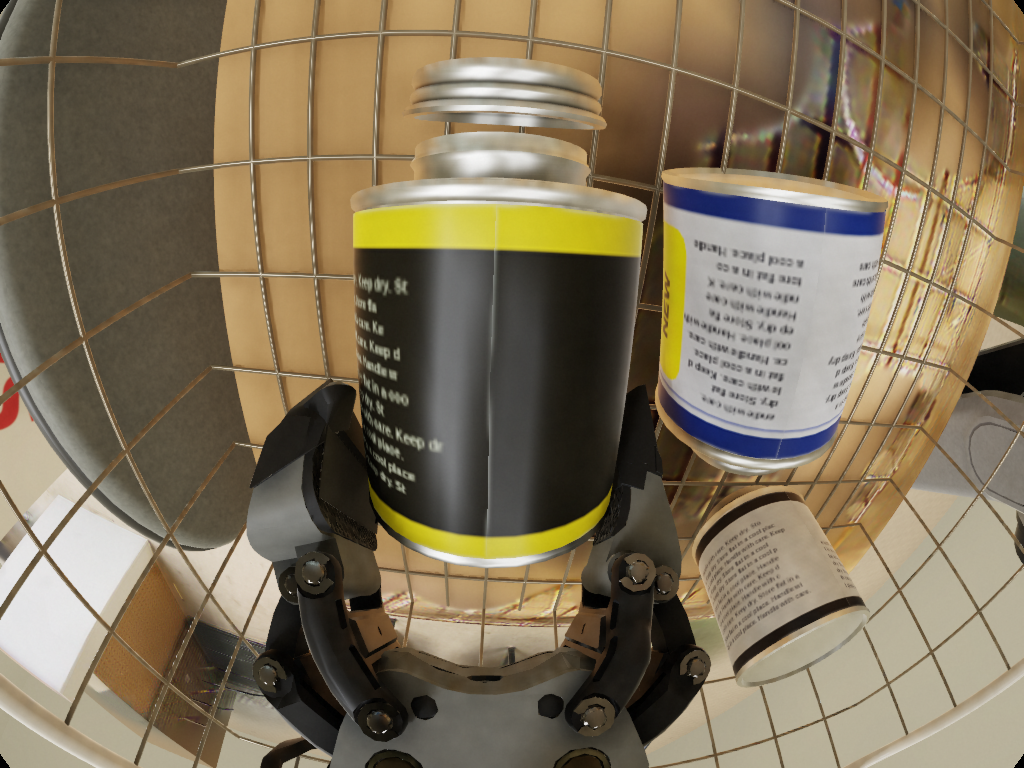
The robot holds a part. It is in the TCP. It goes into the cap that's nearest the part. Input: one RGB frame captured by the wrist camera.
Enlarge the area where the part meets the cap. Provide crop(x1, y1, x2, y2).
crop(170, 0, 780, 610)
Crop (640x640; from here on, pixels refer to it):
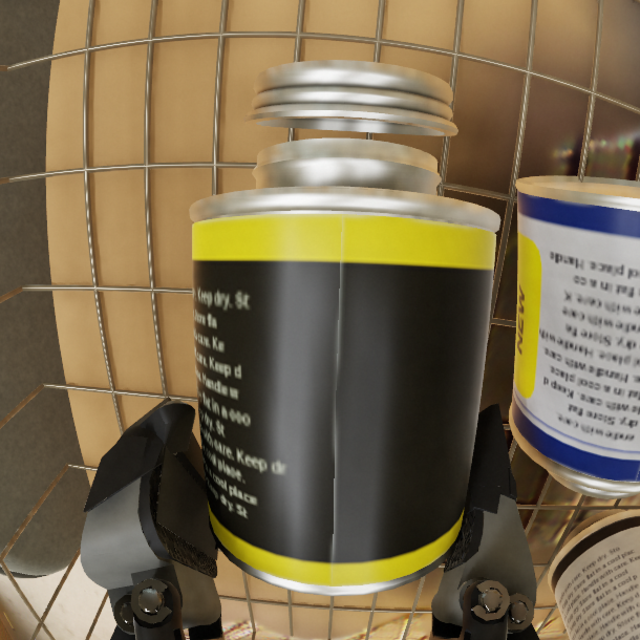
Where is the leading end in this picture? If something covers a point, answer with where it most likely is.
(347, 159)
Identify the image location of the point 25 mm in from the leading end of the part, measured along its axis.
(343, 267)
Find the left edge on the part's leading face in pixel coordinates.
(258, 158)
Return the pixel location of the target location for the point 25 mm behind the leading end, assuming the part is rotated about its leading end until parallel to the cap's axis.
(341, 264)
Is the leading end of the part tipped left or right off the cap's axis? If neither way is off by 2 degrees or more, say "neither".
neither
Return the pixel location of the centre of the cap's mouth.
(351, 126)
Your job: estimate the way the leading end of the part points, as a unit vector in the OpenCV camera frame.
[0.04, -0.95, -0.32]
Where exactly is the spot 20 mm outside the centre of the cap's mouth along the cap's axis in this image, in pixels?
(345, 207)
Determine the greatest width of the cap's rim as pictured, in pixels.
190 px
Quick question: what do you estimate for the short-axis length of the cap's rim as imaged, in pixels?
13 px
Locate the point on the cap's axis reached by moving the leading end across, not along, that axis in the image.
(348, 159)
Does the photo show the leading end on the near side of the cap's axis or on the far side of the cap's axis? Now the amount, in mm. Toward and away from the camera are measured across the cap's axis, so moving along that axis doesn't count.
Unclear from this view: somewhere between 9.0 mm to the near side and 7.0 mm to the far side. I'd look again from closer, or from another side.
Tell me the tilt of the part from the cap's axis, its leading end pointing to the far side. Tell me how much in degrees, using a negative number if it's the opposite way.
12
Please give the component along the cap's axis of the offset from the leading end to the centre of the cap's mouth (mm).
8.1 mm
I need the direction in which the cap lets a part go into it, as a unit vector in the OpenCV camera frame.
[0.07, -0.86, -0.51]
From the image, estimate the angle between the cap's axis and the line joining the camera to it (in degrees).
86 degrees
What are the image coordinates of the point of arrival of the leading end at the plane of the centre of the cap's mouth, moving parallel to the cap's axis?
(349, 124)
